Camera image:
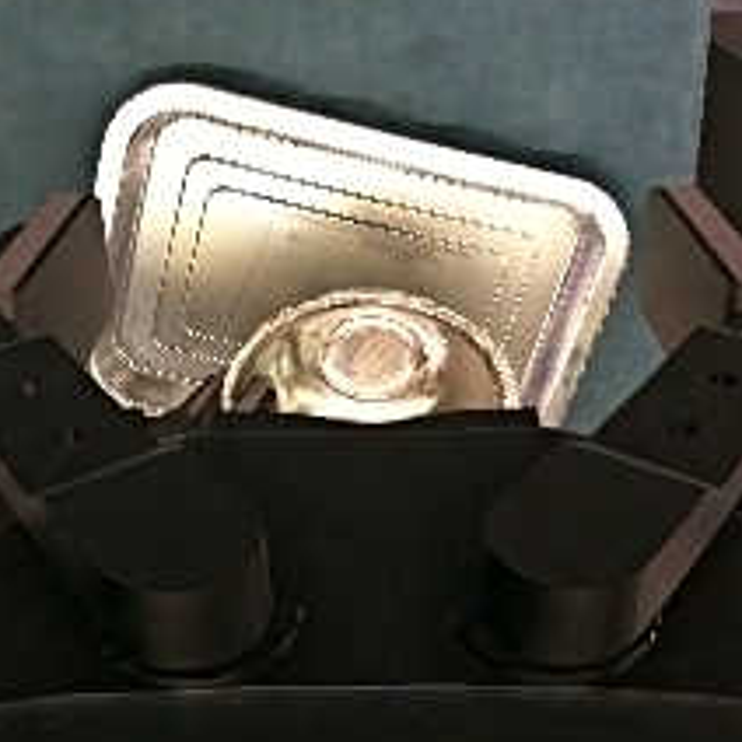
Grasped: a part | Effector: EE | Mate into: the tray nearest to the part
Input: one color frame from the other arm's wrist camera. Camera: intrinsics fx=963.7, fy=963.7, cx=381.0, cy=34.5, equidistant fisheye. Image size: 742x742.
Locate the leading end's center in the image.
[371, 358]

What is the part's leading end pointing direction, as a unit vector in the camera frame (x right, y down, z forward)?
[0.01, -0.30, 0.95]

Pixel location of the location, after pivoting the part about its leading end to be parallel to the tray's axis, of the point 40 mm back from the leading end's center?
[374, 404]

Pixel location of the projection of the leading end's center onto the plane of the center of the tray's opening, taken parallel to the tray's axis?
[371, 354]

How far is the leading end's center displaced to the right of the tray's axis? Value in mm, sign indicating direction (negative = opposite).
14

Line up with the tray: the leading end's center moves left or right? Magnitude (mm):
Left, 14 mm

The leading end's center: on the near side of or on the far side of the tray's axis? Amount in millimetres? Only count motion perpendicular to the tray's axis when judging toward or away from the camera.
Far side, 23 mm

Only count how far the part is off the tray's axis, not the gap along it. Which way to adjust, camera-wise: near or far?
Near.

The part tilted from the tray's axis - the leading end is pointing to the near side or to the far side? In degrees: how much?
Near side, 5°

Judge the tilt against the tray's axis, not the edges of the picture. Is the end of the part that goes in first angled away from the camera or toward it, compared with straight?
toward
